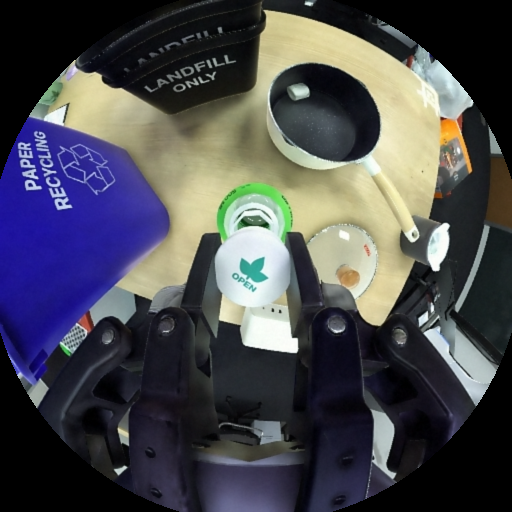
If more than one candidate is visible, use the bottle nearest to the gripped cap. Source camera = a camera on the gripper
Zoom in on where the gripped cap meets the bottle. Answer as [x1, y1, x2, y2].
[190, 200, 310, 320]
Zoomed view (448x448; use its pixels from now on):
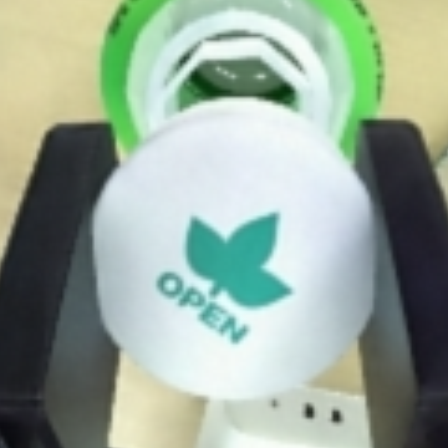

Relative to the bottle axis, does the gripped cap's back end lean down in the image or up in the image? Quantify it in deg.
6° up

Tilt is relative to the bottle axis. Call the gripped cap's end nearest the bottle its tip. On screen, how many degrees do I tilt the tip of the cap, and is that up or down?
6°, up

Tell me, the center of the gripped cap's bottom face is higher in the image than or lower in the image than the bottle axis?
Lower

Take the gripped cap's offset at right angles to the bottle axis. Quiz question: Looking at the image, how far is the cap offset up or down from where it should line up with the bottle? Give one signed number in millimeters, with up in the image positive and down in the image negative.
-7.7 mm

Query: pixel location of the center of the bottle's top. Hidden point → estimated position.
(235, 126)

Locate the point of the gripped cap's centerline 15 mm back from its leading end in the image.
(234, 249)

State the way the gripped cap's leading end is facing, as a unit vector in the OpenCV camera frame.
[0.01, -0.21, 0.98]

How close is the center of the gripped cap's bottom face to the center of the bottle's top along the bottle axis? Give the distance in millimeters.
Hard to tell from nearly end-on: about 15 to 26 mm. A look from the side would help.

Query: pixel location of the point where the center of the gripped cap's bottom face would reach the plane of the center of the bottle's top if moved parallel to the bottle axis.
(241, 176)
